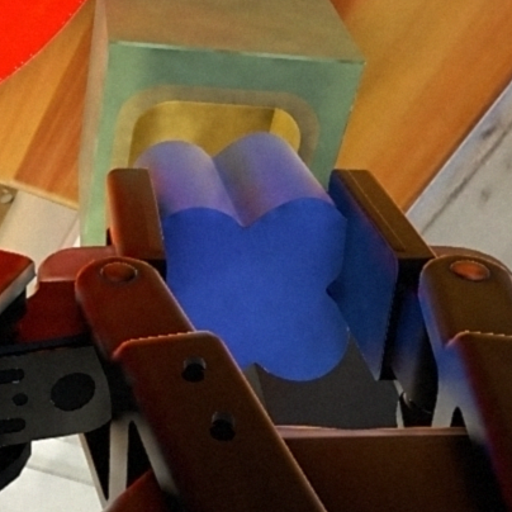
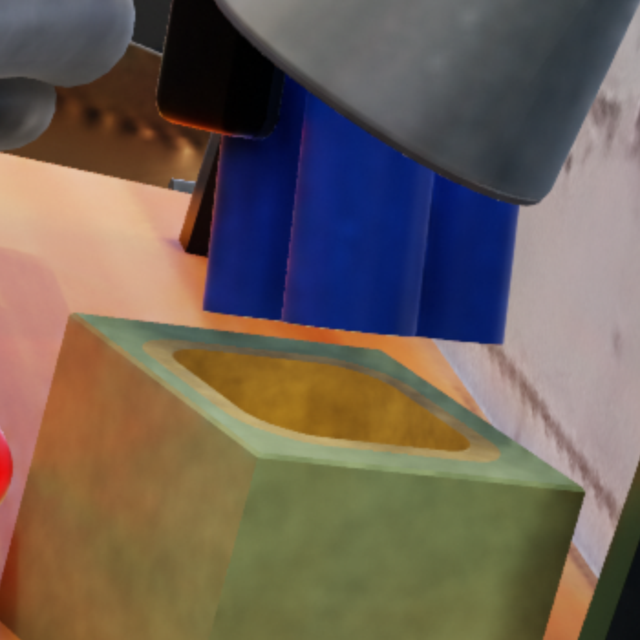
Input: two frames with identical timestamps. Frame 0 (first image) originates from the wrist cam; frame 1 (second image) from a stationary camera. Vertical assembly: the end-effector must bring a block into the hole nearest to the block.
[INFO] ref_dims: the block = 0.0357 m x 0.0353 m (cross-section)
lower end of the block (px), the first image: [216, 214]
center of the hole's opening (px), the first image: [208, 176]
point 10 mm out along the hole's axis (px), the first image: [214, 202]
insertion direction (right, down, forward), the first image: [-0.02, -0.56, 0.83]
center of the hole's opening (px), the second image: [321, 399]
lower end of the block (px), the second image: [352, 328]
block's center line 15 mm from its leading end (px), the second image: [364, 223]
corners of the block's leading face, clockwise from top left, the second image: [177, 308], [362, 325], [528, 348], [341, 331]
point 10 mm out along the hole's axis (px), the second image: [339, 333]
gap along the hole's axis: 11.6 mm
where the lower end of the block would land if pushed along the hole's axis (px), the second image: [331, 404]
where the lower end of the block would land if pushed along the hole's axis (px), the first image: [209, 184]
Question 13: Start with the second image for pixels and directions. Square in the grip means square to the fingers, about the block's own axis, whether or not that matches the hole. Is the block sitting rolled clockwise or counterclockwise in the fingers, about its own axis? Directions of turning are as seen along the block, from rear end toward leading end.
counterclockwise
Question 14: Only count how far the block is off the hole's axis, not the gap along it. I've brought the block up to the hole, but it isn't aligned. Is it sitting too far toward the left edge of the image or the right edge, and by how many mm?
The right edge, 1.6 mm
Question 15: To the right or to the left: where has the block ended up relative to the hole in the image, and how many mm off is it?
To the right, 1.6 mm
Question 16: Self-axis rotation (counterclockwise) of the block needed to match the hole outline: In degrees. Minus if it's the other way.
-9.7
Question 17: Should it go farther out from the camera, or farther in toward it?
Farther out from the camera, 1.6 mm.
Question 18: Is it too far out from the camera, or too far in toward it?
Too far in toward the camera, 1.6 mm.
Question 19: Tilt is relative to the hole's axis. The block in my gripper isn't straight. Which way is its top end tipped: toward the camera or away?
Away from the camera.
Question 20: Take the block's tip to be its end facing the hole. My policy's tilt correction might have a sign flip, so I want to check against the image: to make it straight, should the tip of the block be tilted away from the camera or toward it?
The tip should be tilted away from the camera.
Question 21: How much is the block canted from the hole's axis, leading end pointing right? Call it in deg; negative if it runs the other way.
8.8
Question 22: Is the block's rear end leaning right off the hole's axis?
no
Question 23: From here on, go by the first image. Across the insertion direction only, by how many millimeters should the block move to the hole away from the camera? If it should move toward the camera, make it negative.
-2.2 mm
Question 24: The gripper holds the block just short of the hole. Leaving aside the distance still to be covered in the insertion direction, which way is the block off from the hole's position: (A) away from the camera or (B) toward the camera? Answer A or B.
A
